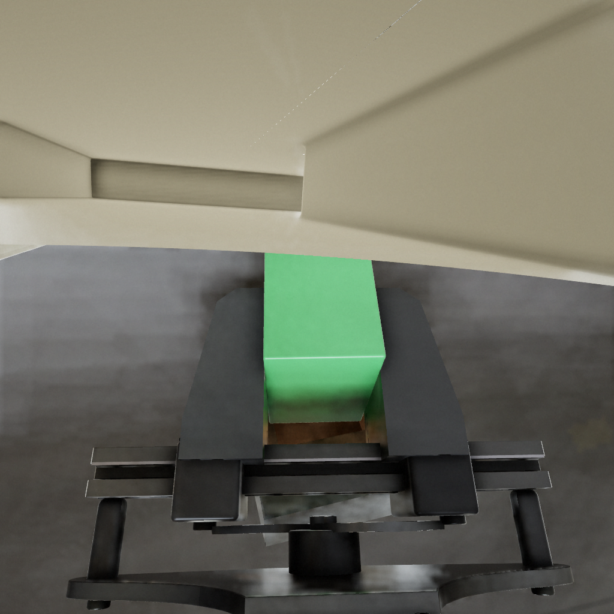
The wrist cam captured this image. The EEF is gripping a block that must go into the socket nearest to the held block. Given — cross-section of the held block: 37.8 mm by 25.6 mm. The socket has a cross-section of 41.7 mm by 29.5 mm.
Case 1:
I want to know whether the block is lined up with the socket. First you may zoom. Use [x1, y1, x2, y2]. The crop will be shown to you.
[150, 180, 450, 480]
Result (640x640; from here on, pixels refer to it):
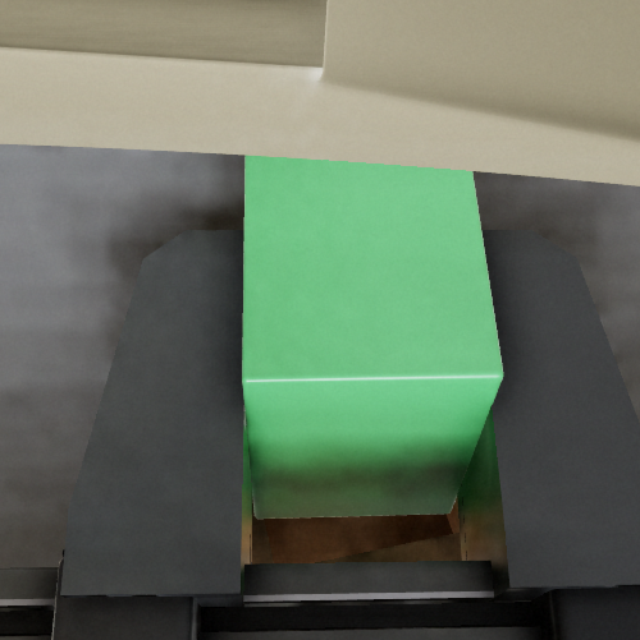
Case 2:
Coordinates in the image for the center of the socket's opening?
[343, 424]
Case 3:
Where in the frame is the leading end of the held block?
[346, 386]
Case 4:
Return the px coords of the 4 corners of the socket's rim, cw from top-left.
[224, 333], [397, 306], [480, 527], [275, 571]
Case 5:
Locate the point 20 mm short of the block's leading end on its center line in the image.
[354, 312]
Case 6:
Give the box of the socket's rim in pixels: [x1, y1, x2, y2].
[224, 306, 480, 571]
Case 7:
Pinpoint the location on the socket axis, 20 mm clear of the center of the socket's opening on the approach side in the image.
[351, 343]
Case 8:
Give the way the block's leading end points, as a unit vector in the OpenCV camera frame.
[-0.04, 0.56, 0.83]
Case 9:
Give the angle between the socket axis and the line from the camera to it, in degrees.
33.3
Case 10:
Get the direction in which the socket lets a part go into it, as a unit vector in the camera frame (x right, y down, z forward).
[-0.05, 0.67, 0.74]
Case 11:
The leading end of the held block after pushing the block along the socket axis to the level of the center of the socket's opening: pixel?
[341, 437]
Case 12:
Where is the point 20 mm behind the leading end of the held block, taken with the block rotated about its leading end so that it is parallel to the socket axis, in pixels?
[355, 294]
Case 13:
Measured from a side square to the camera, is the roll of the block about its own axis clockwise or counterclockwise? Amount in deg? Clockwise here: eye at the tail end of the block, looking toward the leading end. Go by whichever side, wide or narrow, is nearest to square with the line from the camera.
7.9° counterclockwise
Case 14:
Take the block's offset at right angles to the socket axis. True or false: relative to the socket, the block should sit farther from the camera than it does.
True
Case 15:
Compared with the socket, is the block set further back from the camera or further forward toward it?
Further forward
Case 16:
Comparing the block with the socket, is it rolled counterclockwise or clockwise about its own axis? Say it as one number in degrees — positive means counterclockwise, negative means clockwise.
-11.2
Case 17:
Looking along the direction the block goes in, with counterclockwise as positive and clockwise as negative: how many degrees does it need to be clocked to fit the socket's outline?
11.2°
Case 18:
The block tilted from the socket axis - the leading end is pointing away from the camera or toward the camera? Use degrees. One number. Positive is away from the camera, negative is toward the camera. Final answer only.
8.2
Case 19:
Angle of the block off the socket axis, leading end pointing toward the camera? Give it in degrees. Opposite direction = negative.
-8.2
